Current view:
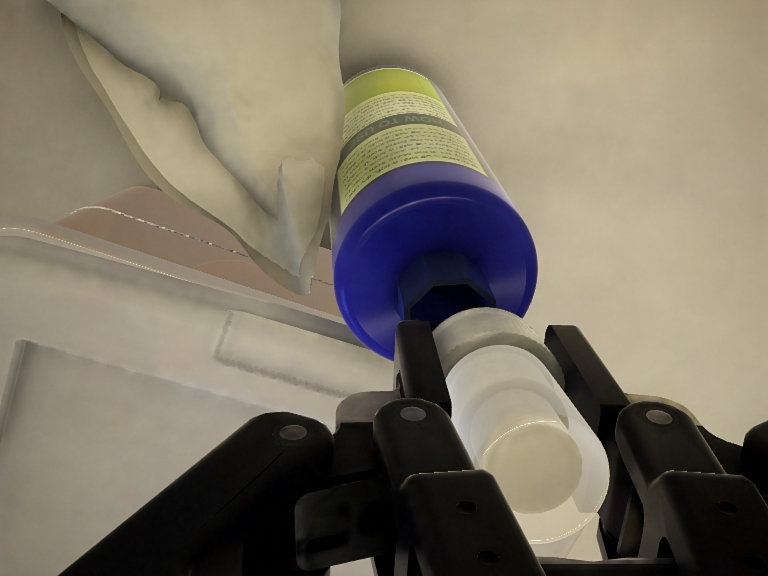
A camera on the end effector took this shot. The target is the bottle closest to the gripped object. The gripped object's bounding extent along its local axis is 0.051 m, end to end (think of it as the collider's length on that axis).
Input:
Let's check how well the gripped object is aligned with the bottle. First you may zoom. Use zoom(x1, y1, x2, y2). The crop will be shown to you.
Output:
zoom(270, 116, 730, 576)
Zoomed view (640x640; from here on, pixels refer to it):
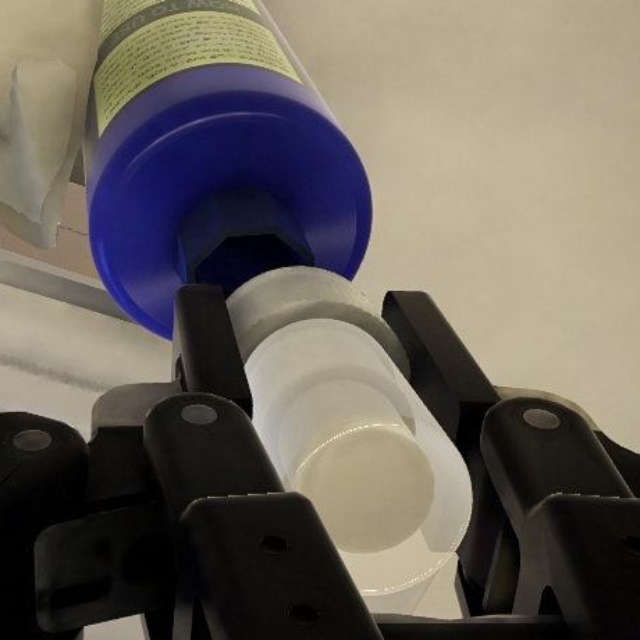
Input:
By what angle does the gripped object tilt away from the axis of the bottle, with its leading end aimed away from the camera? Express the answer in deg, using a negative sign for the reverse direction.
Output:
13
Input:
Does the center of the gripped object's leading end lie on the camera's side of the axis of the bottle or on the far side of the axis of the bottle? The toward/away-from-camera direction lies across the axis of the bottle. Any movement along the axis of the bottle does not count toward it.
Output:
Far side
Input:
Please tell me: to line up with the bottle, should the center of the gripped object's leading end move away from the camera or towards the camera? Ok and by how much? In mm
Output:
6 mm towards
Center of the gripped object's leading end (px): (295, 353)
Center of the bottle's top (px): (250, 284)
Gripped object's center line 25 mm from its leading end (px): (328, 417)
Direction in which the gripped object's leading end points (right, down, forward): [-0.06, -0.24, 0.97]
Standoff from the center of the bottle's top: 13 mm
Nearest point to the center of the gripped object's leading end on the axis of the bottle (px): (264, 326)
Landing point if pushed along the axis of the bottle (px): (279, 310)
